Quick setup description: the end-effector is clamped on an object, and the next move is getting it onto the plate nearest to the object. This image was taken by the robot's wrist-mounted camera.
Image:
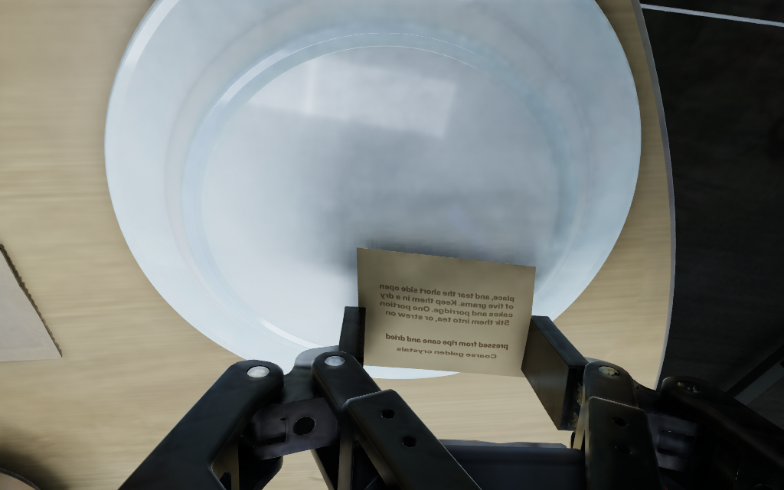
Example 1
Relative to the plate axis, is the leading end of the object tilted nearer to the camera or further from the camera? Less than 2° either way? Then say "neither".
Further
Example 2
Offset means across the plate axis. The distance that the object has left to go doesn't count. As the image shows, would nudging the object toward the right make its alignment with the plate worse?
Yes
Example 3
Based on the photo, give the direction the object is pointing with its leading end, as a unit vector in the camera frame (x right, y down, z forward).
[-0.01, -0.37, 0.93]
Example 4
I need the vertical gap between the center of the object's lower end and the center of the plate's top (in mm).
17.0
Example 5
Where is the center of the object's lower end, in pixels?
[441, 314]
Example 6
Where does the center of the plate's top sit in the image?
[383, 230]
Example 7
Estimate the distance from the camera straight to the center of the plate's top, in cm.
16.3 cm
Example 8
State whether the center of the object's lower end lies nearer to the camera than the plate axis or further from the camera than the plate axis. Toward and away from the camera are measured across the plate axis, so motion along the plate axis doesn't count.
Further
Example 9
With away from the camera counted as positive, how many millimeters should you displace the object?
-28.2 mm
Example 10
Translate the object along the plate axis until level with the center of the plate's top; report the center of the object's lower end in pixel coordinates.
[434, 284]
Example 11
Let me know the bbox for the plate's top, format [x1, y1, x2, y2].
[176, 12, 580, 366]
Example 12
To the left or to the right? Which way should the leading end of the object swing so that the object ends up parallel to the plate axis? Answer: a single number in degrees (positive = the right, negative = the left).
-1
